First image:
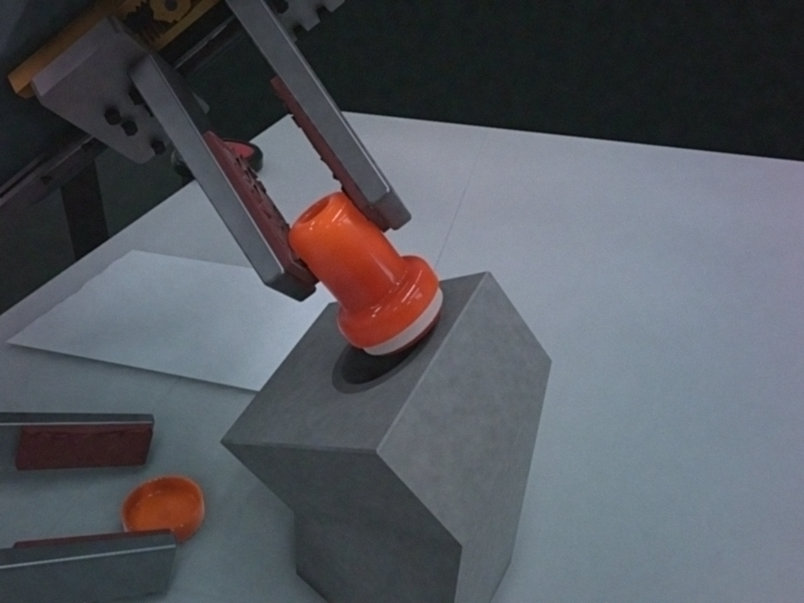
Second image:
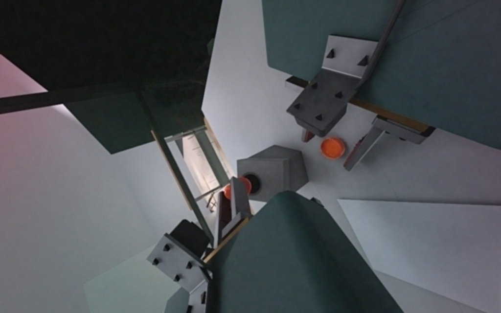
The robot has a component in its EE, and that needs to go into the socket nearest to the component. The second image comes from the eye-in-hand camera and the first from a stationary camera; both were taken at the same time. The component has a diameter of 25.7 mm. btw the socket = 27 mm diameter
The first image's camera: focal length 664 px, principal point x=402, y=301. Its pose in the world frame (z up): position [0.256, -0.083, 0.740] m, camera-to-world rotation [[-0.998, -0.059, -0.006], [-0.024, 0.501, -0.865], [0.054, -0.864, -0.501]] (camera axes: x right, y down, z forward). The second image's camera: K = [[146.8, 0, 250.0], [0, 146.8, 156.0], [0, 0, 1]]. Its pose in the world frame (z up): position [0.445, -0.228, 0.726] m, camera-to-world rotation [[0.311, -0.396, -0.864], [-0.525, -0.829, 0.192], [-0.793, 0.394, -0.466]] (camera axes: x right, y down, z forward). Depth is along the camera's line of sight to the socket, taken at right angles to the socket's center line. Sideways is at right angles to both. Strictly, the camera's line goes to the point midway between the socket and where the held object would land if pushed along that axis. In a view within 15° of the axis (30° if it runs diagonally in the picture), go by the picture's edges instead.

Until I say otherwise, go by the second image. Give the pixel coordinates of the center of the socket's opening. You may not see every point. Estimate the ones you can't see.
x=250, y=183
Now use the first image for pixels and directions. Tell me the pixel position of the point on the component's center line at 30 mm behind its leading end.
x=329, y=229
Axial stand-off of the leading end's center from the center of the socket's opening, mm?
3 mm
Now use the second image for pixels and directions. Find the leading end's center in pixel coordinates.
x=244, y=185
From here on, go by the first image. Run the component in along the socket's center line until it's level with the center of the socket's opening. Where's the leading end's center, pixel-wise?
x=413, y=333
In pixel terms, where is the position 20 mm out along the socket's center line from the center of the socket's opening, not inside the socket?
x=336, y=284
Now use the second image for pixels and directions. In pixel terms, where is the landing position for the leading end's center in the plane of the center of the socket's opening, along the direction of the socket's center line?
x=245, y=185
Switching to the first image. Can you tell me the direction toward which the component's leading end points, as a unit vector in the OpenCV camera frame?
[0.57, 0.71, 0.41]
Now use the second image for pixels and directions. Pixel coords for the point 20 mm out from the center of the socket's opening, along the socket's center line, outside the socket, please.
x=243, y=187
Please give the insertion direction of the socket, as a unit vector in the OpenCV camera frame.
[0.44, -0.07, 0.90]
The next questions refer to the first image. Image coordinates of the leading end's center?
x=406, y=324
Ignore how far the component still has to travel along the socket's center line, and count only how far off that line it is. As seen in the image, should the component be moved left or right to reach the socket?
Left
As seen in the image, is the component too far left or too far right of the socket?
Too far right
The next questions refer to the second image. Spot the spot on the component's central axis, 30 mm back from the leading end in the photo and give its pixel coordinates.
x=232, y=191
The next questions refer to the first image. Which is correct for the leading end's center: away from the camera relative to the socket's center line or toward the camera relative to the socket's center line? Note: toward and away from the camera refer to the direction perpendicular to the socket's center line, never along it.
Toward
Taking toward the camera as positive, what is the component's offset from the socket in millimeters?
6 mm
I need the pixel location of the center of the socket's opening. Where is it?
x=384, y=343
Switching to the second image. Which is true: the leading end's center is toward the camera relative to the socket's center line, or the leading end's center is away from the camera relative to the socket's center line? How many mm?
Away, 9 mm
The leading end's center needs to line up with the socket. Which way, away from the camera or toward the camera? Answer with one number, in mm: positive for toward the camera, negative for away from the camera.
+9
